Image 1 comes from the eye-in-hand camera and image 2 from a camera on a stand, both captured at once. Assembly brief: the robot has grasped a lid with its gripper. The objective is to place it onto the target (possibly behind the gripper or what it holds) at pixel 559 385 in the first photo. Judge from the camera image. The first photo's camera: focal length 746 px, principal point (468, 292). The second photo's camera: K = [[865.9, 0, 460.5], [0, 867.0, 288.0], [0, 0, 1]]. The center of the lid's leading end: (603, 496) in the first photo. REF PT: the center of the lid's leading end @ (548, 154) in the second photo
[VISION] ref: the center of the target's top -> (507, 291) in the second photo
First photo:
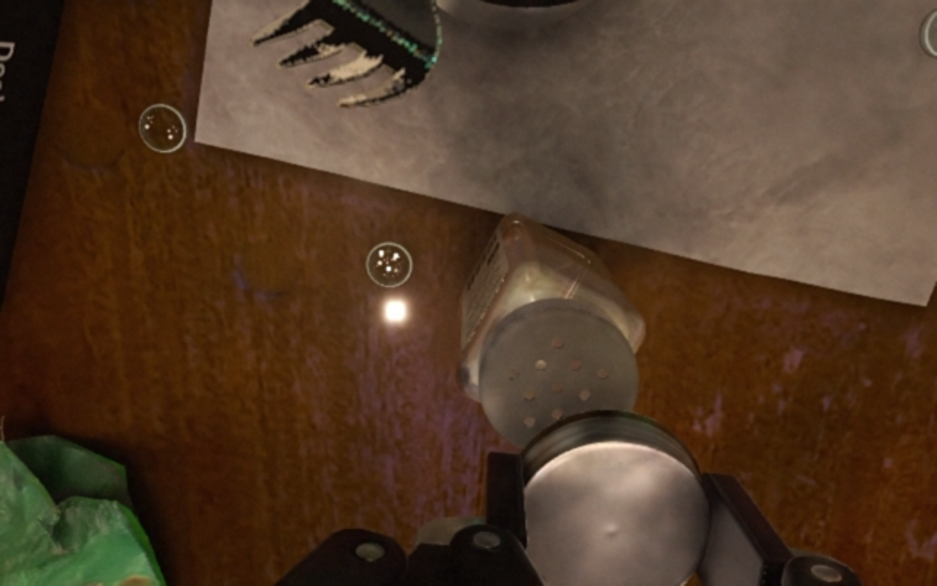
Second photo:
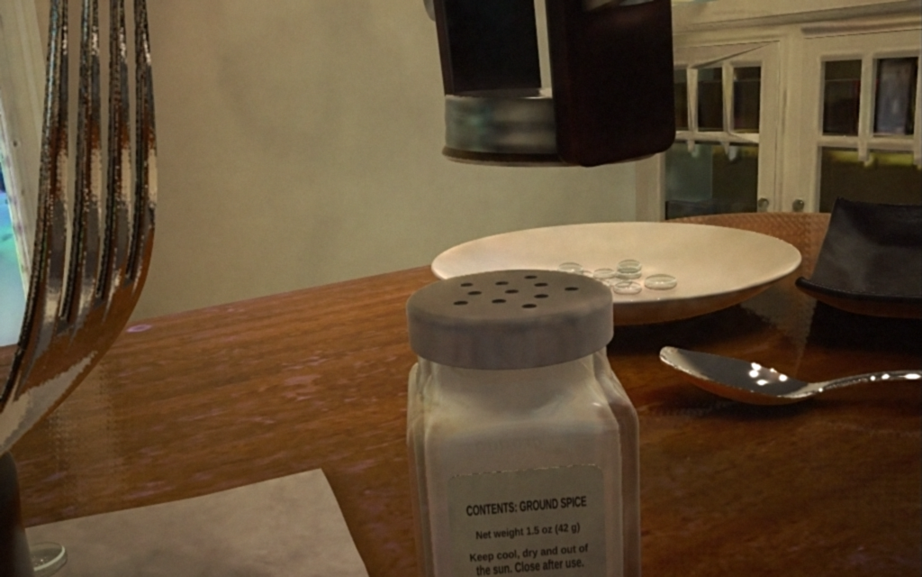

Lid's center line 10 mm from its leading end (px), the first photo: (609, 523)
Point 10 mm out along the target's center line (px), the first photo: (563, 401)
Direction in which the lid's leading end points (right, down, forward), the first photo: [0.03, -0.30, 0.95]
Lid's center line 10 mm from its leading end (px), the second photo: (548, 104)
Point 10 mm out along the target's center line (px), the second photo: (505, 241)
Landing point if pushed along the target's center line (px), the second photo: (552, 271)
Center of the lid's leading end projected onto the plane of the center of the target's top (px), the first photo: (586, 445)
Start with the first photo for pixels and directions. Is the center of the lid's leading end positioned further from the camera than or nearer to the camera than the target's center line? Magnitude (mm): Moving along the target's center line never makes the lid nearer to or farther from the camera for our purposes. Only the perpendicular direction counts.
18.0 mm further
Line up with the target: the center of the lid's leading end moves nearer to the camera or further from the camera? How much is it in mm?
18.0 mm nearer
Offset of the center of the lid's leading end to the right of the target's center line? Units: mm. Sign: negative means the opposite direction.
2.2
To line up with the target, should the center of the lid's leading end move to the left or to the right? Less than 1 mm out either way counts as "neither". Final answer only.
Left
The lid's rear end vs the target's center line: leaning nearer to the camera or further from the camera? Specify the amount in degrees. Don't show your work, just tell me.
1.1 degrees further
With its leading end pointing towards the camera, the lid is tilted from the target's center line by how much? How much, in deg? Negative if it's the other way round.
1.1
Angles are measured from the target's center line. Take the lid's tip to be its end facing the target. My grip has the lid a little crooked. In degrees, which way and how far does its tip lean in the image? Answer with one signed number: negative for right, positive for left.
-2.3°
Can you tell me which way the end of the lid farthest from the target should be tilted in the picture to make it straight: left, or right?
Right
